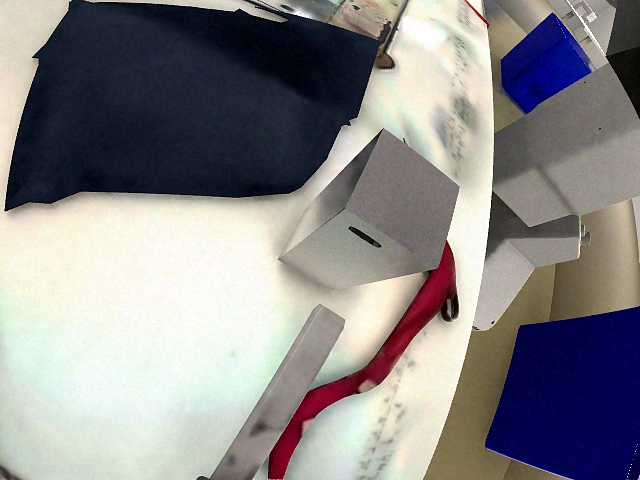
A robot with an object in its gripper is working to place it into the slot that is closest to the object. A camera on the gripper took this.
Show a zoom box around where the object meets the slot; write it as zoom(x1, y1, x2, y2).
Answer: zoom(180, 180, 480, 480)
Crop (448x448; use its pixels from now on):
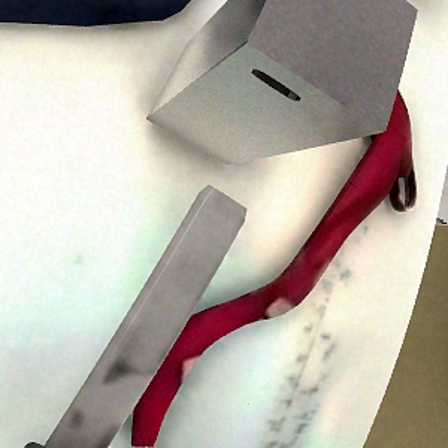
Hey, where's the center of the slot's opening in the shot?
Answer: (276, 85)
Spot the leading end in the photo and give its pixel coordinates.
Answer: (228, 197)
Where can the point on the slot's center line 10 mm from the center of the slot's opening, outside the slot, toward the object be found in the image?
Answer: (259, 124)
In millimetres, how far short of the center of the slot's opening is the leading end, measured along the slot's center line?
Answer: 26.7 mm
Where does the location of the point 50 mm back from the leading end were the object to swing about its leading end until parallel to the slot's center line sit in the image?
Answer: (121, 414)
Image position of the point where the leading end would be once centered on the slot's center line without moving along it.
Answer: (227, 196)
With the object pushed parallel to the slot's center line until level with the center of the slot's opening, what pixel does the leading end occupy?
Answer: (276, 87)
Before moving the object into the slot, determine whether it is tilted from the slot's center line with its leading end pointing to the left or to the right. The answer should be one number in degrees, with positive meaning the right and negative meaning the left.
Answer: +4.8
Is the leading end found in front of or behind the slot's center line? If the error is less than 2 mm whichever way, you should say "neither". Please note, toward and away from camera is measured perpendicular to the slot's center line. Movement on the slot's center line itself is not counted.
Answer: neither
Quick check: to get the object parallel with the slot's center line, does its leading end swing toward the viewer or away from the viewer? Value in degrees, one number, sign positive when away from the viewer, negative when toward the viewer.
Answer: -0.6
